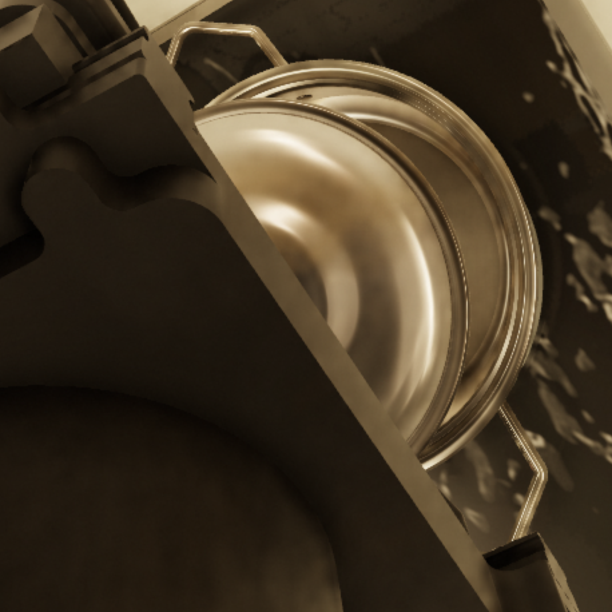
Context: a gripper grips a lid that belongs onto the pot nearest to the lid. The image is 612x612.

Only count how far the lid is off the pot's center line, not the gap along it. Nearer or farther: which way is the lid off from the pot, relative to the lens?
Farther
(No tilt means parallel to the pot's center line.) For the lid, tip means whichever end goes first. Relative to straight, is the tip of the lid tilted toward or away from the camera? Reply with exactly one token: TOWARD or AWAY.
AWAY
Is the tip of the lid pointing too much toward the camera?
No
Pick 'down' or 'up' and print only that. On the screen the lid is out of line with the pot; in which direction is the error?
down
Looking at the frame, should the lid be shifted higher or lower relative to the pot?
Higher
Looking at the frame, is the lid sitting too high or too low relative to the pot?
Too low
